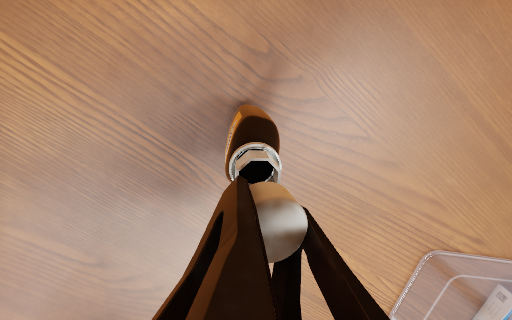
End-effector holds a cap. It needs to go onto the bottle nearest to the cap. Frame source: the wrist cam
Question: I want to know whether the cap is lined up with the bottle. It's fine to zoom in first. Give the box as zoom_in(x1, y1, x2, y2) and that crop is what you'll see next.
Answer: zoom_in(210, 130, 340, 260)
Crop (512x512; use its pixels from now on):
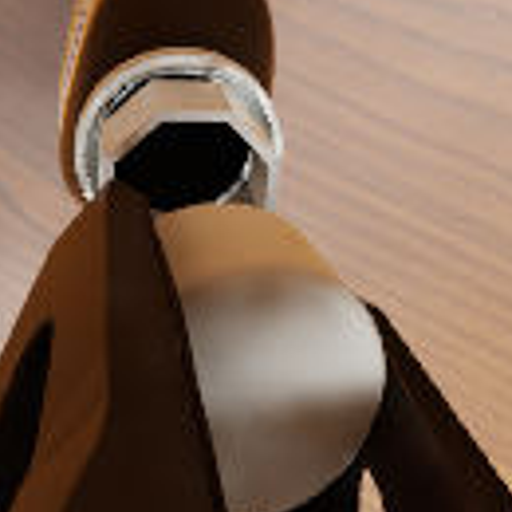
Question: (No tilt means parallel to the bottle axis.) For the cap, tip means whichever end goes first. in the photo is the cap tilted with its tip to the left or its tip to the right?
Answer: left
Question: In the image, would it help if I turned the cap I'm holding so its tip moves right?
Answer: Yes
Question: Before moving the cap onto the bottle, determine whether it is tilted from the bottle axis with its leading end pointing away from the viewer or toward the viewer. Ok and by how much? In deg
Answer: away, 2 deg
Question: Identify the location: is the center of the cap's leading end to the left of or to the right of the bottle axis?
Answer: left
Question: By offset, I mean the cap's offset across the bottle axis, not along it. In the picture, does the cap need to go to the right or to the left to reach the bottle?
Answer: It needs to go to the right.
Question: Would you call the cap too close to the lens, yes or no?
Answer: No
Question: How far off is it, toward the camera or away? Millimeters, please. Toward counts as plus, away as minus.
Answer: -7.5 mm
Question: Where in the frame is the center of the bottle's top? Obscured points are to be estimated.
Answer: (190, 193)
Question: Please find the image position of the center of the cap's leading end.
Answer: (208, 326)
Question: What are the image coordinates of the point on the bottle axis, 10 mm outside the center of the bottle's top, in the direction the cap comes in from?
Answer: (199, 229)
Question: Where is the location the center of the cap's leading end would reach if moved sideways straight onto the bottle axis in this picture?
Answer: (209, 265)
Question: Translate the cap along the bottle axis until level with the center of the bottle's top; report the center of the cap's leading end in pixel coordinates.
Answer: (189, 247)
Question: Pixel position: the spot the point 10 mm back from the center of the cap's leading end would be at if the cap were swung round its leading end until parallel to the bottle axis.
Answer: (220, 380)
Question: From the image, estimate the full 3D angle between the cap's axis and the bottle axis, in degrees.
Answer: 9 deg
